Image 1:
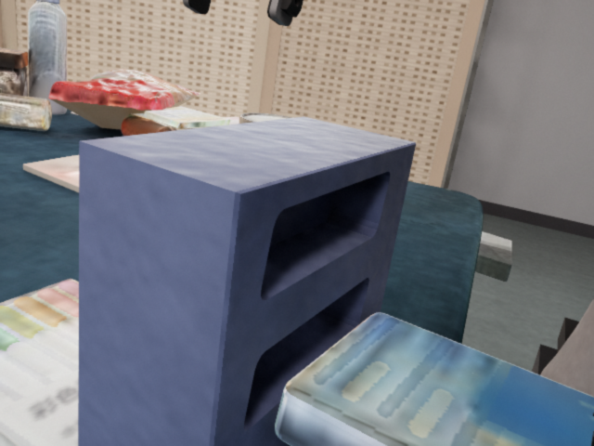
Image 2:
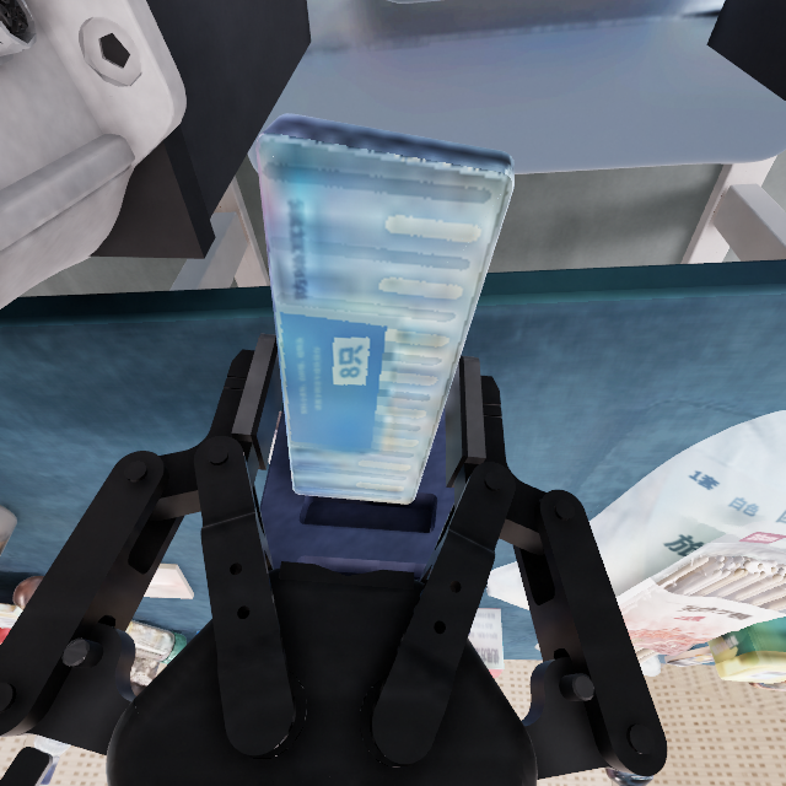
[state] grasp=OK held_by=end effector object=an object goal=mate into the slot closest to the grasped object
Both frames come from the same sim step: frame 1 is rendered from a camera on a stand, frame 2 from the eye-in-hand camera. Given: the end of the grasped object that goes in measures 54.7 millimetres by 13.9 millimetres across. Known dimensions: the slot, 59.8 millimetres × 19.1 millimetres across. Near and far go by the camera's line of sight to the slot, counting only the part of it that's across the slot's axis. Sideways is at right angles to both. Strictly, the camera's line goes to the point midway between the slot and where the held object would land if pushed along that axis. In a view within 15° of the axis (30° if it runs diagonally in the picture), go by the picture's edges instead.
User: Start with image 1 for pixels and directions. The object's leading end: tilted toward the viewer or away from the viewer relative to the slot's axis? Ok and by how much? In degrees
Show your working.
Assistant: If it were straight, the object would be seen about 71° from end-on
It's seen about 71° from end-on
Its back end leans 71 - 71 = 0°
=> 0 degrees

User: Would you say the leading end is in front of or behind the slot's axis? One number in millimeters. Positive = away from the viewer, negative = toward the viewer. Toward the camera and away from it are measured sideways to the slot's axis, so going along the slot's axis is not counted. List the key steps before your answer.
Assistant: Image 1: leading end at (326, 363), slot at (316, 343)
Image 2: leading end at (357, 487), slot at (370, 508)
Let g be the gap along the axis, d the offset away from image 1's camera, and s the offset downward in image 1
s ≈ 3.7 mm
In image 1 it looks 4.7 mm out along the axis: 0.93 g + 0.36 d = 4.7
In image 2 it looks -7.0 mm across the axis (right is positive): -0.86 d + 0.51 s = -7.0
Solving: g = 1.1 mm, d = 10.3 mm
=> +10.3

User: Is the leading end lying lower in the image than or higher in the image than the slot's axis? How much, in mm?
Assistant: 3.7 mm lower

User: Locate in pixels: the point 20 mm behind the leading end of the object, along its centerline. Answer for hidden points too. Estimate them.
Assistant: (394, 395)

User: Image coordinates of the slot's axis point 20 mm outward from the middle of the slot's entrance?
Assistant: (387, 375)

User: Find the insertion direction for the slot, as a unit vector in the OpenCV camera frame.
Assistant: [-0.84, -0.28, 0.46]

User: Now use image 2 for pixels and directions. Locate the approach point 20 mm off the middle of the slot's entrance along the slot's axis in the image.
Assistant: (373, 485)

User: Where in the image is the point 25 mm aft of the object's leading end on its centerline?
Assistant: (360, 457)

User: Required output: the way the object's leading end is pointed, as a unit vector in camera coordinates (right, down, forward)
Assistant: [-0.11, 0.65, 0.75]

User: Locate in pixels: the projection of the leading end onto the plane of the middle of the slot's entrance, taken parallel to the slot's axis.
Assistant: (357, 489)

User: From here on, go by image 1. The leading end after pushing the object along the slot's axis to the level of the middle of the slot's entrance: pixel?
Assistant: (323, 361)

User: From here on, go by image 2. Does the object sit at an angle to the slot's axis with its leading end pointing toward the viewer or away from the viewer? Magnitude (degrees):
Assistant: 0 degrees
